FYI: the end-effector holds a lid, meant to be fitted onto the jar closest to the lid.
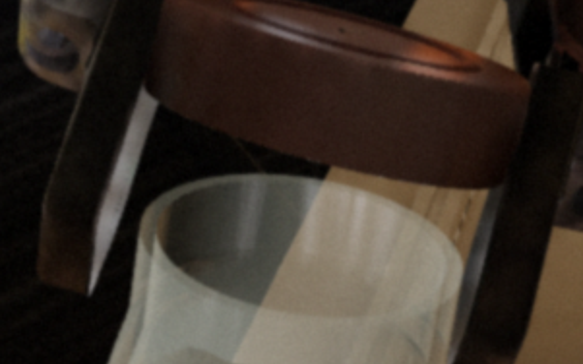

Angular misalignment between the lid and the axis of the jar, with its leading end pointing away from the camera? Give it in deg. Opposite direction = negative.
-15
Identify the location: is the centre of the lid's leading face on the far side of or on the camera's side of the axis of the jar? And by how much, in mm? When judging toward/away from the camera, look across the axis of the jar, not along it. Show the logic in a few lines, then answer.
Leading end at (323, 132), jar at (301, 245)
Gap along the axis ≈ 11.3 mm
Pushed straight on, it lands at (309, 217)
Its miss has a component of 29.0 px away from the camera
Scale that way ≈ 3.66 px/mm
Offset = 29.0 / 3.66 = 7.9 mm
So: far side, 7.9 mm
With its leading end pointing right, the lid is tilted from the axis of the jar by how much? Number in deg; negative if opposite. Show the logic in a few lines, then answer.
Leading end at (323, 132)
10 mm back along its center line: (344, 52)
If it were straight, that would be at (335, 55)
The difference has a component of 9.0 px right
At about 8.49 px/mm, that's 9.0 / 8.49 = 1.1 mm
Its top leans asin(1.1 / 10) = 6° that way, so its leading end points left
So: -6
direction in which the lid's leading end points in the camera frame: [-0.25, 0.96, 0.14]
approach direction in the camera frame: [-0.12, 0.92, 0.38]
